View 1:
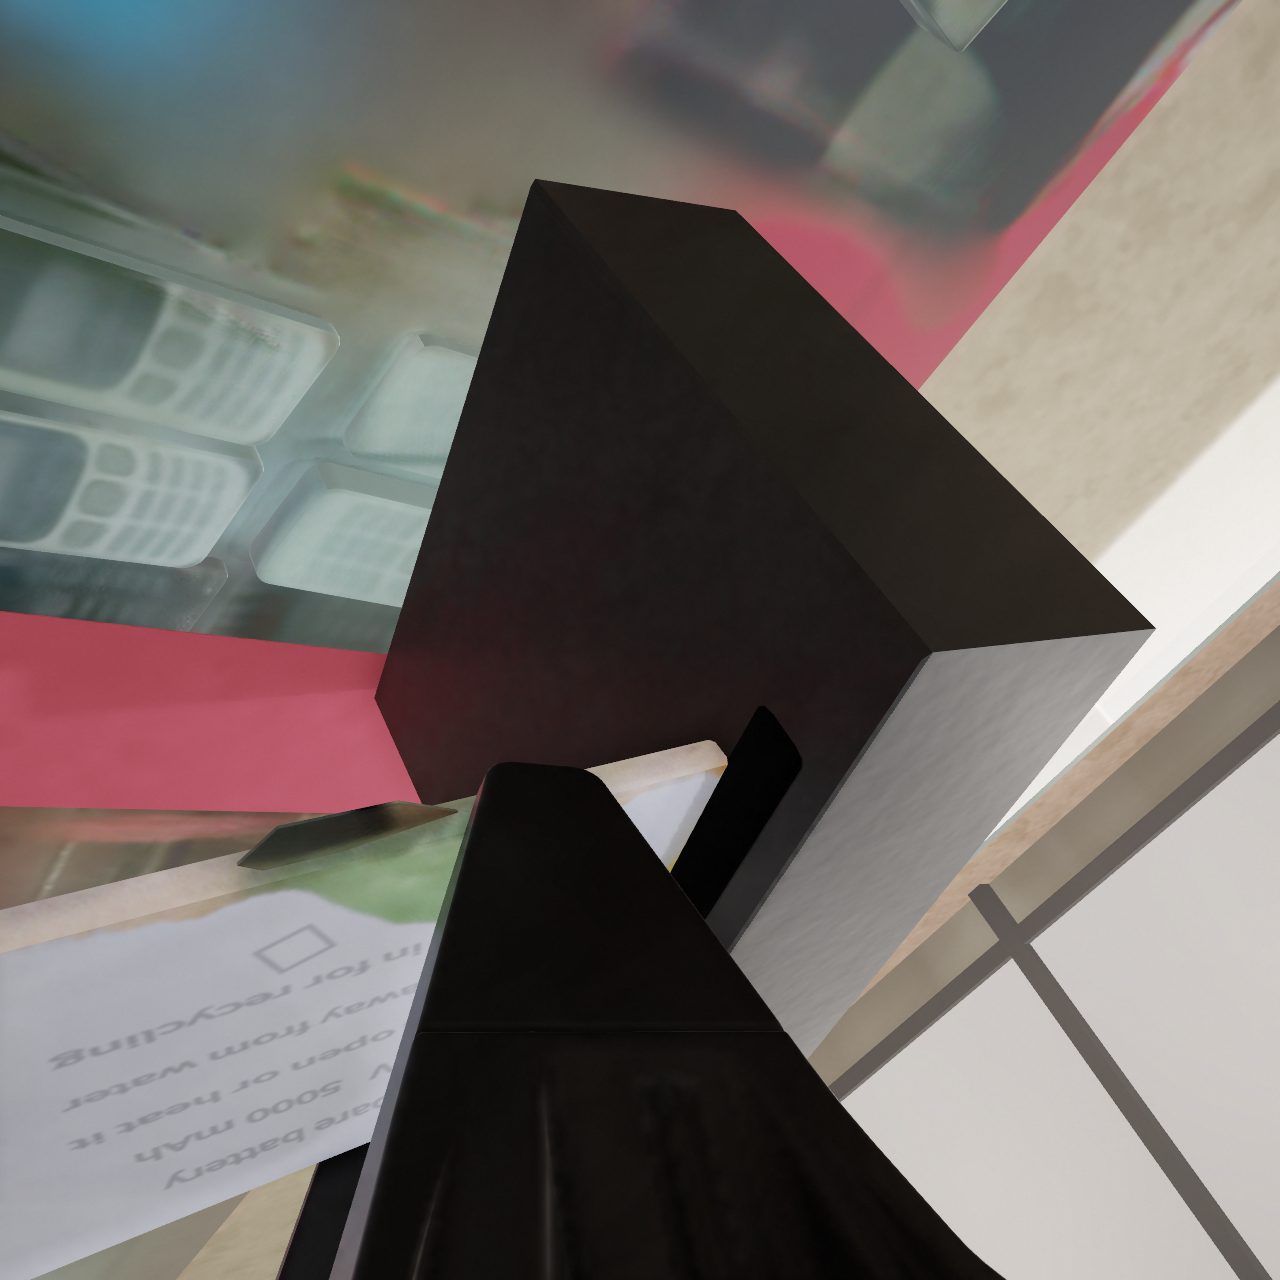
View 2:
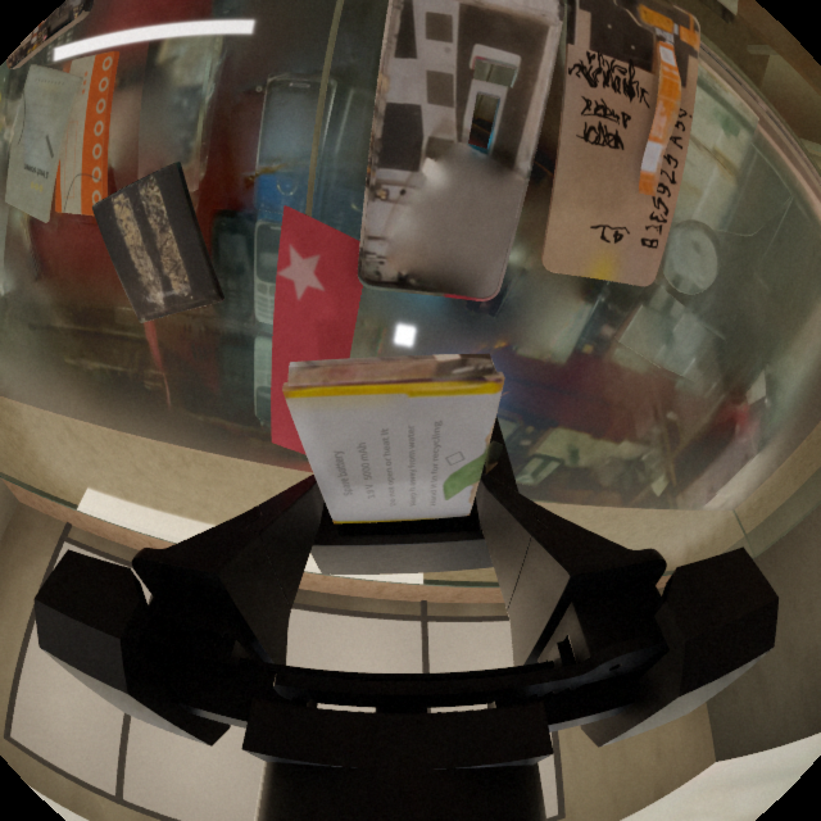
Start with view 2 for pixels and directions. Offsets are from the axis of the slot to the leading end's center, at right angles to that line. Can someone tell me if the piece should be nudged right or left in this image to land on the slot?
It should be nudged right.

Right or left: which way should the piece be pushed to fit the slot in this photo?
It should be pushed to the right.

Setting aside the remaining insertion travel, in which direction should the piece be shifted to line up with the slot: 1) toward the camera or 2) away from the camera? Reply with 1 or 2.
1

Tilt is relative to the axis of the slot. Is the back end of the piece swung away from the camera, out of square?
No

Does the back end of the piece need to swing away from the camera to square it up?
Yes

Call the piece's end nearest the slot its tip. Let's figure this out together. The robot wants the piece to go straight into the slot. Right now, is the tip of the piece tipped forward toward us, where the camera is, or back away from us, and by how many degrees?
Back away from us, 5 degrees.
